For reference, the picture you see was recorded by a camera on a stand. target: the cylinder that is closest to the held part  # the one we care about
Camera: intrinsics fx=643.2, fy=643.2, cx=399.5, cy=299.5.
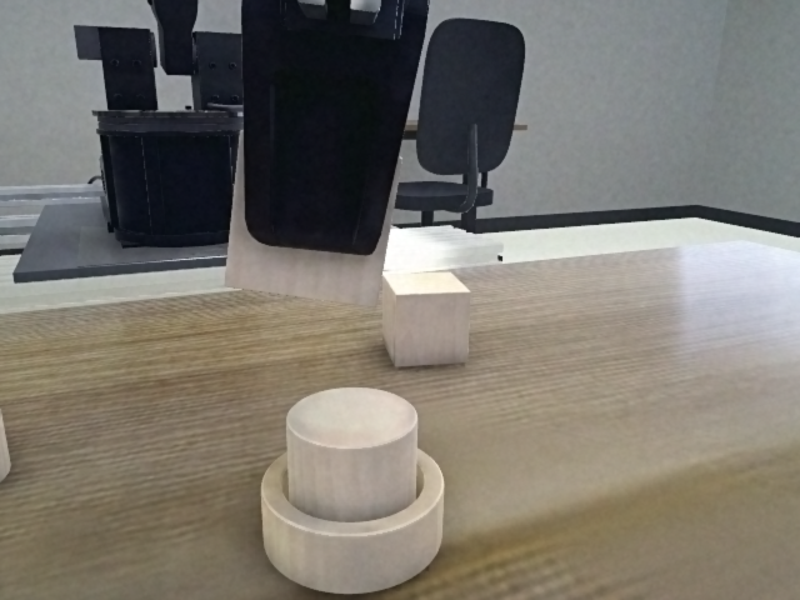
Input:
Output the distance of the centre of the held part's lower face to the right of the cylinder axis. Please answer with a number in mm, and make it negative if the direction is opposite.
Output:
-9.7

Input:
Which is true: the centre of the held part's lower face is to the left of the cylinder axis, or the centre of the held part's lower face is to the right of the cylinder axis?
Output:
left

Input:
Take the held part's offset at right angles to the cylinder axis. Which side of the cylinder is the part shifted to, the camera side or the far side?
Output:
The far side, 4.1 mm.

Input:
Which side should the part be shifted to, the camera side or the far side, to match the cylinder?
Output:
The camera side, 4.1 mm.

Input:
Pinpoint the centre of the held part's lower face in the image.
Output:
(305,278)

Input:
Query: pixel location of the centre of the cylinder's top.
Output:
(352,413)

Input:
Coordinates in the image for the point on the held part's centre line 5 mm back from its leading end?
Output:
(308,255)

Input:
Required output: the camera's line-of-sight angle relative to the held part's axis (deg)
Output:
74°

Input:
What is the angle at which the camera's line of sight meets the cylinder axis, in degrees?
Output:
63°

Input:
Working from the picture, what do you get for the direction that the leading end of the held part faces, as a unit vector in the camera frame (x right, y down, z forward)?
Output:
[-0.17, 0.94, 0.28]

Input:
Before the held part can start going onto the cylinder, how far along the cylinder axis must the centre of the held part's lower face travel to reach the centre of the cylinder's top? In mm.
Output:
30.3 mm

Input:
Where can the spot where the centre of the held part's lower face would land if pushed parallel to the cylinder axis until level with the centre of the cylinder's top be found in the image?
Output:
(308,406)
